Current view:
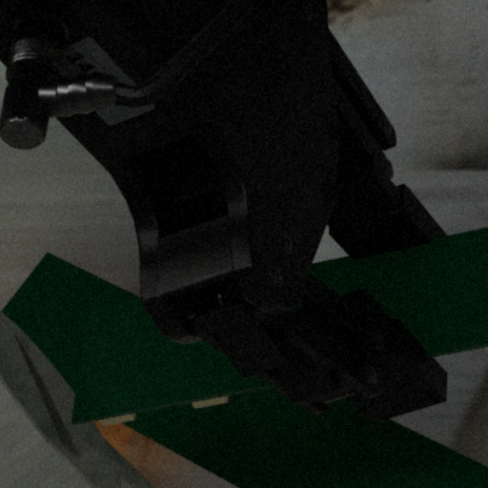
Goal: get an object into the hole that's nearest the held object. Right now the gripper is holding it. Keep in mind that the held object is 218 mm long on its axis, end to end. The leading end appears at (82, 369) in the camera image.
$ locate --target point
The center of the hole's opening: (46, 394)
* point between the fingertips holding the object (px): (406, 323)
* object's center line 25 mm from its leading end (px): (185, 348)
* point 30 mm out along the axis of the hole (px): (154, 313)
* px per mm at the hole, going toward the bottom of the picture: 4.6
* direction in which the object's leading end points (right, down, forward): [-0.92, 0.18, 0.35]
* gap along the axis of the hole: 9.9 mm
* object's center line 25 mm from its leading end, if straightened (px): (172, 300)
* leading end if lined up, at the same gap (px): (81, 368)
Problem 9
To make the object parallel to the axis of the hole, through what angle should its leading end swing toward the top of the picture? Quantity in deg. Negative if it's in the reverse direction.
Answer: -23
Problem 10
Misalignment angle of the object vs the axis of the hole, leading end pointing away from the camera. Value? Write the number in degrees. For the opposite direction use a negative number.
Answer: 17
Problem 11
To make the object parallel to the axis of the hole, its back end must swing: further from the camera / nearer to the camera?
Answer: further
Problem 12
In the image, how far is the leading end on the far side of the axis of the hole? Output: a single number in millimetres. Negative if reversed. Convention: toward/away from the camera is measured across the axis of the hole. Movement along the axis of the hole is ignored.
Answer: -0.3
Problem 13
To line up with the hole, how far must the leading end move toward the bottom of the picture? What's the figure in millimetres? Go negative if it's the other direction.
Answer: -0.2
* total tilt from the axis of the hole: 29°
